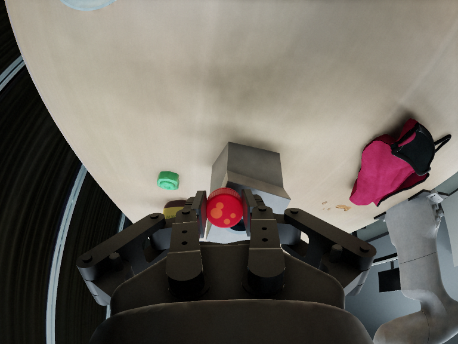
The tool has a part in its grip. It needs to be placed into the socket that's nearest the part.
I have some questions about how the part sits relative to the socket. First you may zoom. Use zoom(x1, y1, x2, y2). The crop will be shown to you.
zoom(160, 150, 270, 260)
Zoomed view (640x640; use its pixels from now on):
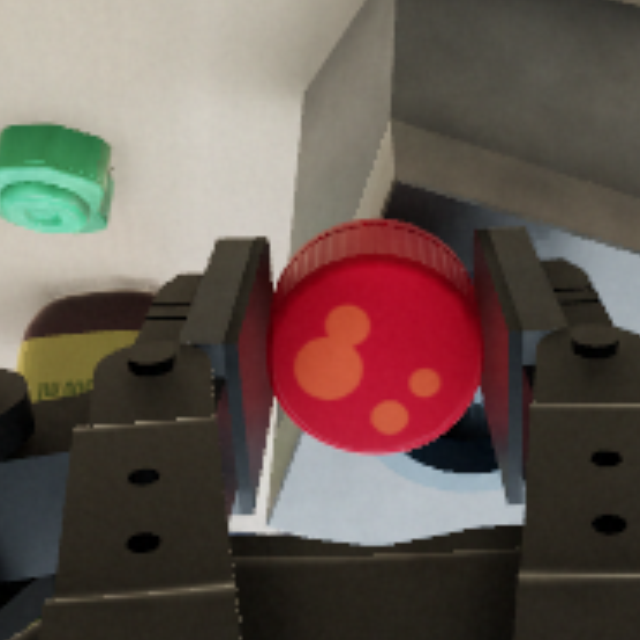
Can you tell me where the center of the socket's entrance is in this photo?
(477, 388)
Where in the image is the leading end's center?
(374, 317)
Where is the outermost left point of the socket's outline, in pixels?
(371, 400)
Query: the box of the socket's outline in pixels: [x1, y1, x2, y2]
[371, 293, 582, 473]
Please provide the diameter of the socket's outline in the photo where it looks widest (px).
213 px
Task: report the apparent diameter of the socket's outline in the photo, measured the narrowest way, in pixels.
178 px
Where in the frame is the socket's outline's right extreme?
(583, 374)
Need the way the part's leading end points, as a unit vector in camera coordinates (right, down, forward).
[-0.04, -0.21, 0.98]
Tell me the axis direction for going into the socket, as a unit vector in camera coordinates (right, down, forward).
[-0.04, -0.33, 0.94]
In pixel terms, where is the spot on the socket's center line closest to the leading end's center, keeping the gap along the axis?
(480, 405)
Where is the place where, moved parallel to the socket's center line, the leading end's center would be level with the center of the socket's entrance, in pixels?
(374, 300)
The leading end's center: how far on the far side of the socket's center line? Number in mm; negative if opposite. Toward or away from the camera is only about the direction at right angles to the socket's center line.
-17
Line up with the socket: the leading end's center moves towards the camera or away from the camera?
away
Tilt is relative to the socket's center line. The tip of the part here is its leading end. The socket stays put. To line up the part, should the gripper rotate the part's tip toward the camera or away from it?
Rotate the tip 7° toward the camera.
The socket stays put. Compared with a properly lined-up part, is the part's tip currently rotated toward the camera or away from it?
The tip is rotated 7° away from the camera.
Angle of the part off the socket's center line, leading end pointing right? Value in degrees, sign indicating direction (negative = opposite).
-1
